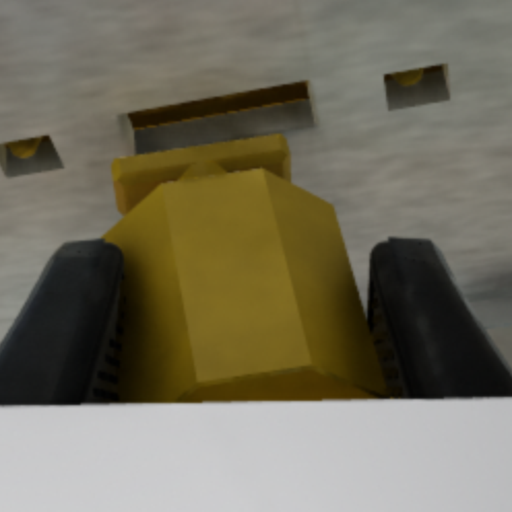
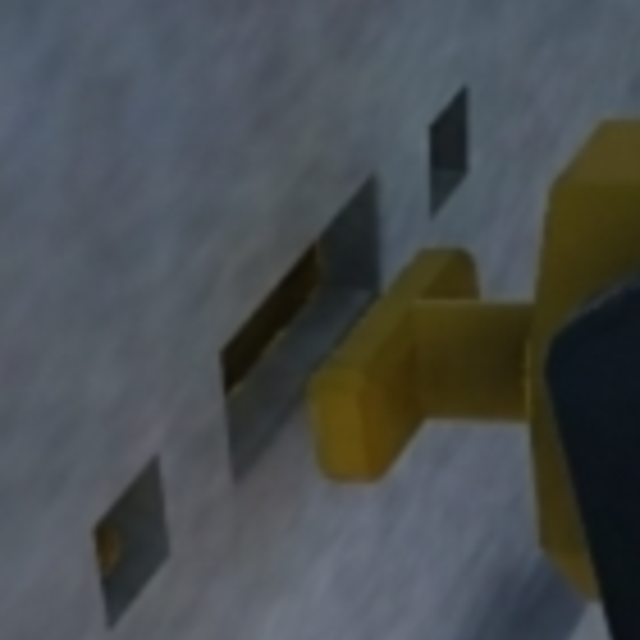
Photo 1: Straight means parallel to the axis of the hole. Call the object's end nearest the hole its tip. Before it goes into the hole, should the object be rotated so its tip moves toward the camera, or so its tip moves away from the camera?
It should be rotated so its tip moves toward the camera.

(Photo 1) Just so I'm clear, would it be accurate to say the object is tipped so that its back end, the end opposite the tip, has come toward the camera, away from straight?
Yes

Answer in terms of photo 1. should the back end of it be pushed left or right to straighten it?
left

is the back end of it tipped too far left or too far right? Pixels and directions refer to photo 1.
right

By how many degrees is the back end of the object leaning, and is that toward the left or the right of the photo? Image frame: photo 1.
4°, toward the right.

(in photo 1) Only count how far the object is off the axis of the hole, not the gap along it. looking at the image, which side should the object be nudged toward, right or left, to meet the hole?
right

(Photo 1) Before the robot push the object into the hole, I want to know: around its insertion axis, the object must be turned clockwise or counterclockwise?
Counterclockwise
